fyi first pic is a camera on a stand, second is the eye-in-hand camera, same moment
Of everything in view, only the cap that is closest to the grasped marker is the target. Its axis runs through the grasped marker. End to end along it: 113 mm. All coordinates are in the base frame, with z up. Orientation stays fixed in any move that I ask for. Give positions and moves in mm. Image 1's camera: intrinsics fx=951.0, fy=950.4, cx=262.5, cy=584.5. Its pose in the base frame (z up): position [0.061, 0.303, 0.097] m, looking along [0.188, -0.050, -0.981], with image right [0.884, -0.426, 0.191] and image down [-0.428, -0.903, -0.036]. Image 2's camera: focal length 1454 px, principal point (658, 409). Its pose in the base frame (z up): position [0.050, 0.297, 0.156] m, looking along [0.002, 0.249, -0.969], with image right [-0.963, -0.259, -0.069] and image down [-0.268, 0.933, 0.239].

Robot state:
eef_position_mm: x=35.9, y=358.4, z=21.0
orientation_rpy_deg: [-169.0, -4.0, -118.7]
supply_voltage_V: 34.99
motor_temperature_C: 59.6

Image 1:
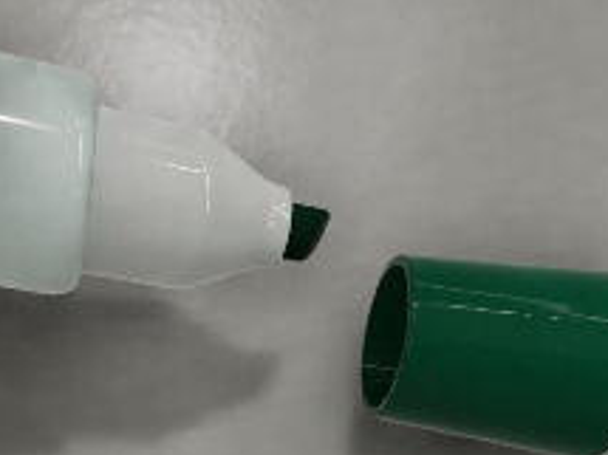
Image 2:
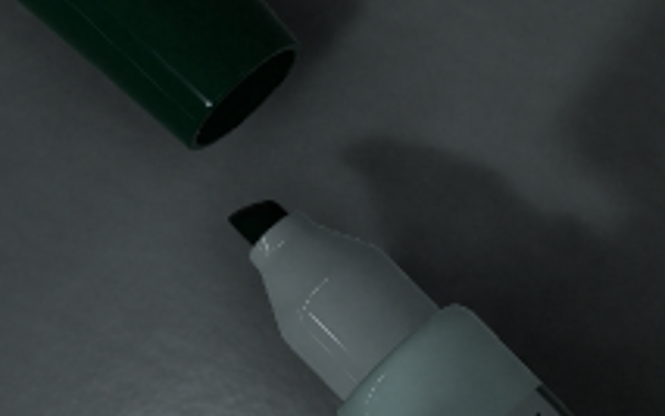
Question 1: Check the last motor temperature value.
59.6 C
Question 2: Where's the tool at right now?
x=35.9, y=358.4, z=21.0
